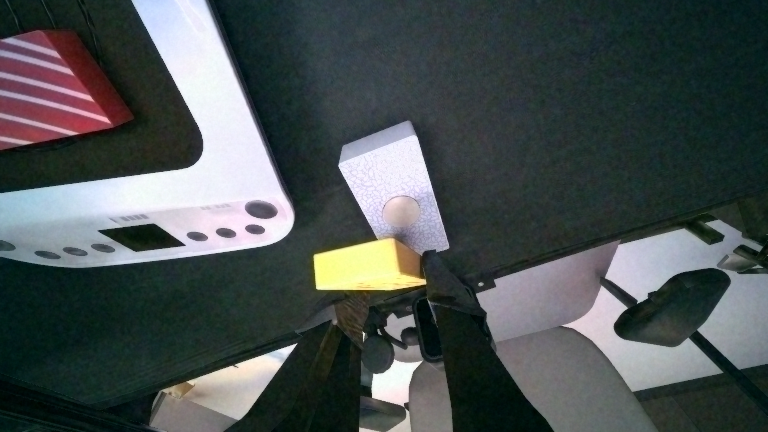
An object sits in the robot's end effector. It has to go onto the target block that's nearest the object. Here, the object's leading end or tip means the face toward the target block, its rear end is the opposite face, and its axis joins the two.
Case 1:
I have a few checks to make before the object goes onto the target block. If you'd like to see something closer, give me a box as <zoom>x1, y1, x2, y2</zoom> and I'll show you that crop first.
<zoom>250, 100, 550, 400</zoom>
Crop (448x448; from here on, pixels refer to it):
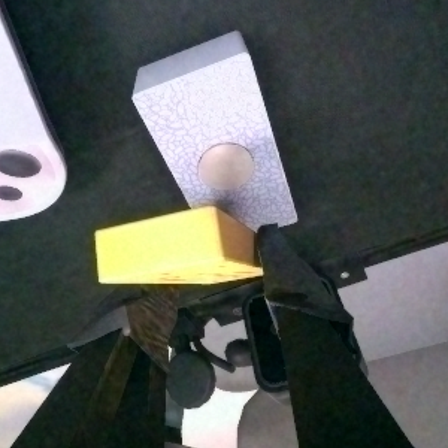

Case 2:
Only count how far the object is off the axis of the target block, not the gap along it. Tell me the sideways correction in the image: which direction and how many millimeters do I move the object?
Right, 8.1 mm

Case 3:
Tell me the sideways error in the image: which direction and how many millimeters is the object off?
Left, 8.1 mm

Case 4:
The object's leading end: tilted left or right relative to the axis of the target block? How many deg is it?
left, 2.3°

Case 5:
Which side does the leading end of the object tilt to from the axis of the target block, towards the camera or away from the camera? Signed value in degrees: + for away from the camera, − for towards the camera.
-35.7

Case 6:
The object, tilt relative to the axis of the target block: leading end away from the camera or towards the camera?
towards

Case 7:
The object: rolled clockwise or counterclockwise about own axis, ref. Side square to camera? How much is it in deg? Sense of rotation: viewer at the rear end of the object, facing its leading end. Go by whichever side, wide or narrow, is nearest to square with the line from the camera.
counterclockwise, 15.7°
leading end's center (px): [207, 236]
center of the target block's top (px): [226, 168]
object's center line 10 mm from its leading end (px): [213, 274]
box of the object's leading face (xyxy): [90, 200, 273, 254]
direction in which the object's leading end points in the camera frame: [-0.15, -0.94, 0.31]
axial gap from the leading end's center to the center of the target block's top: 30.0 mm
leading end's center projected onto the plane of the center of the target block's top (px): [202, 172]
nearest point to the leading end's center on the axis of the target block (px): [237, 232]
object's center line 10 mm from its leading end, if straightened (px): [210, 265]
